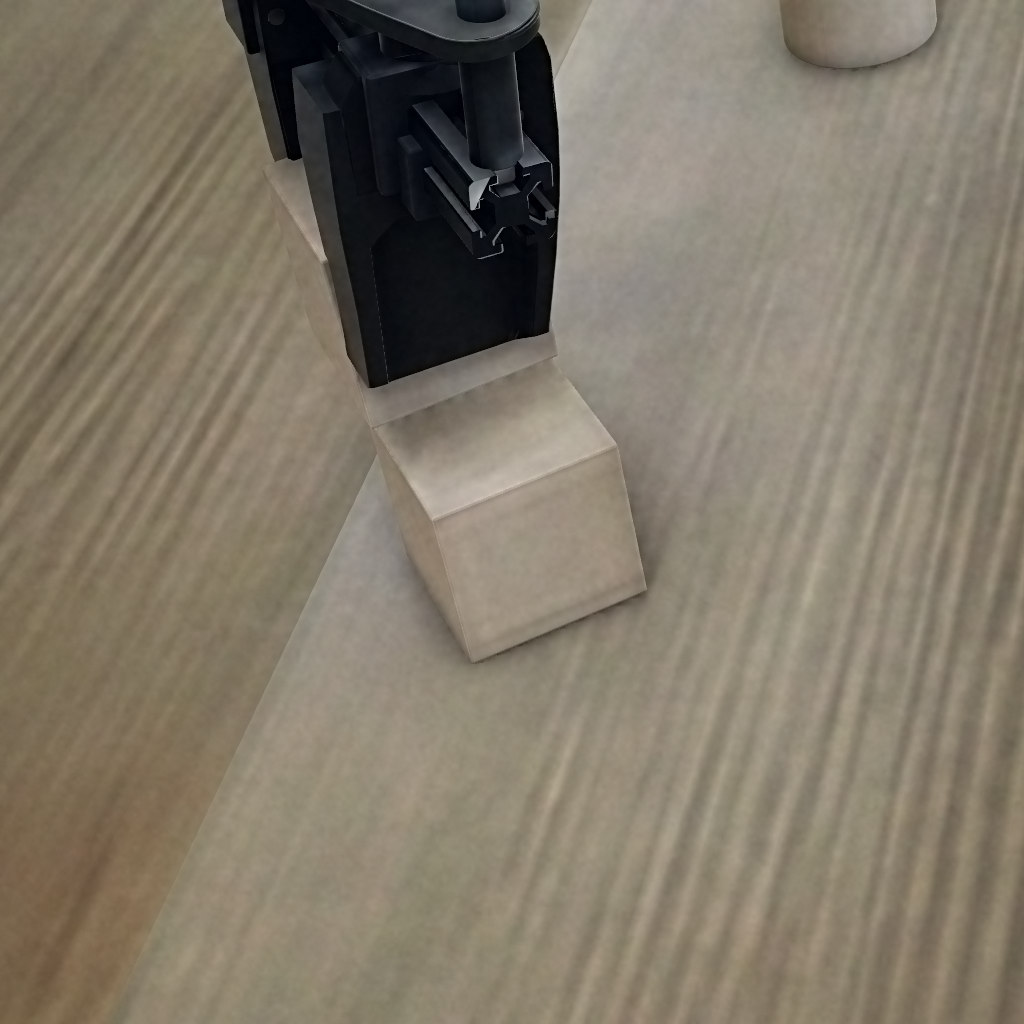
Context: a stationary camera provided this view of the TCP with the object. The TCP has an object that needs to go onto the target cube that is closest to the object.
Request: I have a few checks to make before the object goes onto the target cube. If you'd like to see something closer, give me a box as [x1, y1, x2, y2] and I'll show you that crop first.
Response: [190, 140, 680, 630]
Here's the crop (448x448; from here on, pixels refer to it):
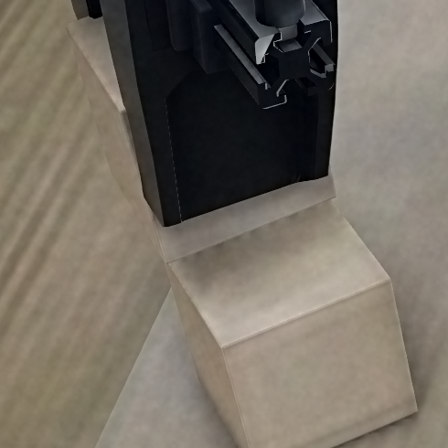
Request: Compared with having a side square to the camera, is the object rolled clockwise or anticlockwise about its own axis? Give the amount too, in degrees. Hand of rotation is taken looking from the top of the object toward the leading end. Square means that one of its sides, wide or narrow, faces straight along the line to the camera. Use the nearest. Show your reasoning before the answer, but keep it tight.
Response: Across its leading end, its midline runs from (137, 218) to (305, 152)
Square to the camera, that would run from (133, 209) to (309, 161)
So it's rolled about 11° anticlockwise
Answer: 11° anticlockwise
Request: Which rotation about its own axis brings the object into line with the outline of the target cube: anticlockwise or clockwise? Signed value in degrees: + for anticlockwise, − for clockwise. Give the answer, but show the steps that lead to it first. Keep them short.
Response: Across its leading end, its midline runs from (137, 218) to (305, 152)
Matched to the target cube, that would run from (137, 218) to (304, 152)
So it's rolled about 1° clockwise
Answer: +1
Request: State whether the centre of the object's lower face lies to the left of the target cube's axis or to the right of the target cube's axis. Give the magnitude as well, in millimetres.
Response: 4.7 mm left
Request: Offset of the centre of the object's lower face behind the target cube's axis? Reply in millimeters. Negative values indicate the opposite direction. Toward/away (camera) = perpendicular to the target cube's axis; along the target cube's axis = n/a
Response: +8.1
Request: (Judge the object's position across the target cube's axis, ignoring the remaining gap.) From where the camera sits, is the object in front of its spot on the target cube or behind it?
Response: behind
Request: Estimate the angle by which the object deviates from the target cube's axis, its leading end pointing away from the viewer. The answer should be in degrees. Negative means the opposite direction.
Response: 0
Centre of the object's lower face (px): (221, 185)
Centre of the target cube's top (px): (272, 263)
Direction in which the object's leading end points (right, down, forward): [0.19, 0.75, 0.63]
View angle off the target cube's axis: 53°
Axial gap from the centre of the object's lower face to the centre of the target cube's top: 11.1 mm
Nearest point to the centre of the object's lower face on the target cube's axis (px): (258, 207)
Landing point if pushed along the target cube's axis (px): (236, 240)
